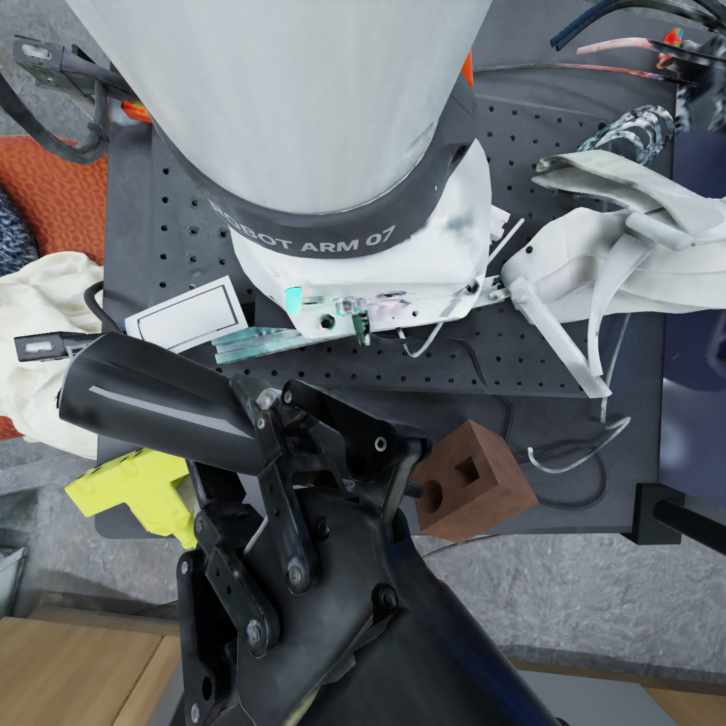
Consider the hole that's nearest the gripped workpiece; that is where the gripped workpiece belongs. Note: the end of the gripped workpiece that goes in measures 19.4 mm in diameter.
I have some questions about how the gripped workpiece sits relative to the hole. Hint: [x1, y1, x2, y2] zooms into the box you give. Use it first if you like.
[370, 430, 470, 530]
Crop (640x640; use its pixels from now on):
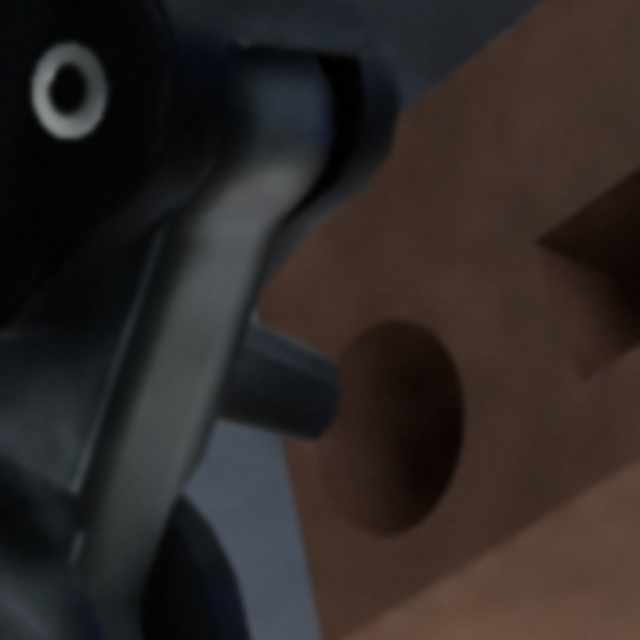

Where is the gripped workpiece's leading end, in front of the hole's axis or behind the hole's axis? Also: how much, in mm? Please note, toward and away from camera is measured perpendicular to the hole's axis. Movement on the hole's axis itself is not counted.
3.4 mm in front

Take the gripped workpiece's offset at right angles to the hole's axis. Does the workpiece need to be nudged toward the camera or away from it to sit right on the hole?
Away from it
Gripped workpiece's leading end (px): [310, 396]
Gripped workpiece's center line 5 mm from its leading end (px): [279, 385]
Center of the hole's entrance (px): [387, 424]
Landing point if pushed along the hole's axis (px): [406, 432]
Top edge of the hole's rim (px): [412, 320]
